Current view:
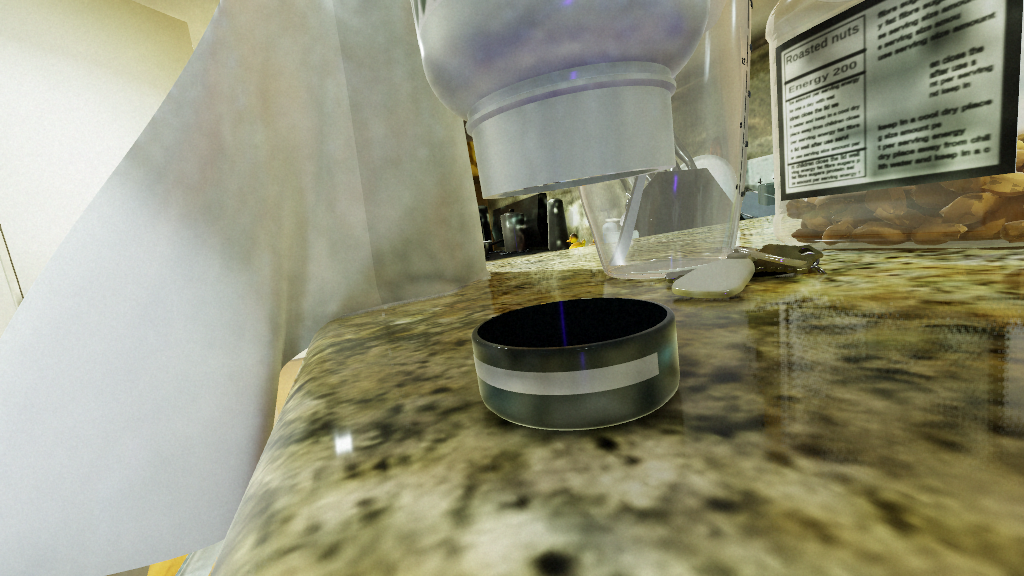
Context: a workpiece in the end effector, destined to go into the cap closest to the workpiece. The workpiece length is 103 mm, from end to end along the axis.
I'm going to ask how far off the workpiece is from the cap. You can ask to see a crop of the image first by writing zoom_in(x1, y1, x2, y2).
zoom_in(270, 0, 820, 550)
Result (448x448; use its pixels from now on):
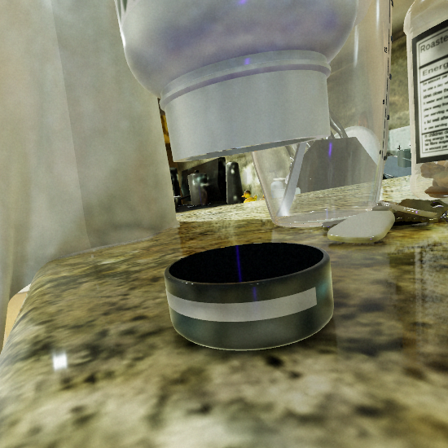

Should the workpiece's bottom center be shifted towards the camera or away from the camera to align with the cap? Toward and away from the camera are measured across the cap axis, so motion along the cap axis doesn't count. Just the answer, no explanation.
towards

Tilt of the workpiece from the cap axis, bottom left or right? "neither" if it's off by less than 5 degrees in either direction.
neither

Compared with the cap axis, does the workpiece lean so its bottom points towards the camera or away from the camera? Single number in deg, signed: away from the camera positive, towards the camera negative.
3.0

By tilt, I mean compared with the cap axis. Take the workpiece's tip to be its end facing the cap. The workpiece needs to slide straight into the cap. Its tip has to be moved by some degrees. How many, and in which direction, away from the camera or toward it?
3.0 degrees, toward the camera.
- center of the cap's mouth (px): (243, 259)
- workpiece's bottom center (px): (248, 149)
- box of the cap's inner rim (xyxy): [168, 242, 323, 283]
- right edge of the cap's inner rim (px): (321, 251)
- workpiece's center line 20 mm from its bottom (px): (237, 61)
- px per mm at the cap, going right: 4.1
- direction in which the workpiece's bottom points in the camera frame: [0.16, 0.97, 0.19]
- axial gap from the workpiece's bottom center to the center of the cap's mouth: 26 mm
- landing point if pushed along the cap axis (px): (260, 254)
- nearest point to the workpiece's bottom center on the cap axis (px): (230, 151)
